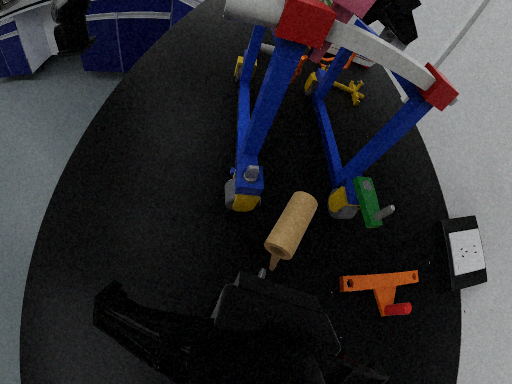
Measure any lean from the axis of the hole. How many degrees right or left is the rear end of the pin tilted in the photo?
12.3° right.

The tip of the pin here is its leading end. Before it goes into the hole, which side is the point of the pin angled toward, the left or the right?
It's angled toward the left.

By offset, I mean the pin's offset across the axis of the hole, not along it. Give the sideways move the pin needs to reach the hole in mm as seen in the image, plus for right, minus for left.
+3 mm

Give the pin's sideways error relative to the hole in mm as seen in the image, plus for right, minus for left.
-3 mm
